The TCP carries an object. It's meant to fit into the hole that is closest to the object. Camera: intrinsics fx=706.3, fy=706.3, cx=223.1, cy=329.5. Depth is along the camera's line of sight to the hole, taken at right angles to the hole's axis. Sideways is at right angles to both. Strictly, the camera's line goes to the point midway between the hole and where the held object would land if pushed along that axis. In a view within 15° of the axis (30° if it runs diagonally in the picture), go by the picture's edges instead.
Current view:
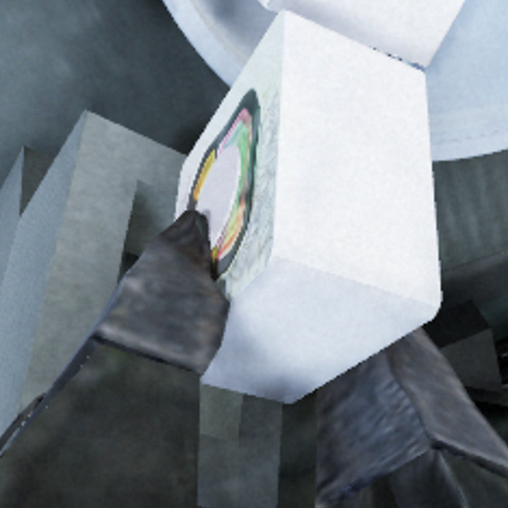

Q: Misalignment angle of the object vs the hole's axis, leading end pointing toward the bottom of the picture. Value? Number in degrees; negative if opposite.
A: 5
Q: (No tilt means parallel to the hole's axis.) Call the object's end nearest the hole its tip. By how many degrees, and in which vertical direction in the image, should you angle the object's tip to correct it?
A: 5° up
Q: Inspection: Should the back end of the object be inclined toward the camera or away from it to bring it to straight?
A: The back end should be inclined 4° away from the camera.
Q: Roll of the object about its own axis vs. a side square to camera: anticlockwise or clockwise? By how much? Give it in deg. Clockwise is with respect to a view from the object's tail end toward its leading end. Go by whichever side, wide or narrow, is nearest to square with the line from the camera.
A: 33° anticlockwise
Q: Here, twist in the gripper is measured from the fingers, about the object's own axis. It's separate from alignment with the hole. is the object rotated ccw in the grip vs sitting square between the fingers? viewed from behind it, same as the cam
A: yes
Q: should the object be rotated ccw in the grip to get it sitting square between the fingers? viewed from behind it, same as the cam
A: no
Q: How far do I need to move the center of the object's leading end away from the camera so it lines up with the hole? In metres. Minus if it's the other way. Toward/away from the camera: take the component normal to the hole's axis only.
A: -0.0059
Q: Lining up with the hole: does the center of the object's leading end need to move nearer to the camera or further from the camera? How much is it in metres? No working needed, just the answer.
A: 0.0059 m nearer
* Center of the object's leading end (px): (231, 282)
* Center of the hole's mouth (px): (186, 307)
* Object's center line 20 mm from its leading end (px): (290, 220)
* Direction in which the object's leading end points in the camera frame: [-0.41, 0.38, 0.83]
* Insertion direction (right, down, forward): [-0.51, 0.34, 0.79]
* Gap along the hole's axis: 0.0061 m
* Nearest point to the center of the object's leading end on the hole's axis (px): (203, 292)
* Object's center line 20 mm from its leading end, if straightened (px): (304, 226)
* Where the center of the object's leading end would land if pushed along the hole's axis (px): (212, 296)
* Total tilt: 7°
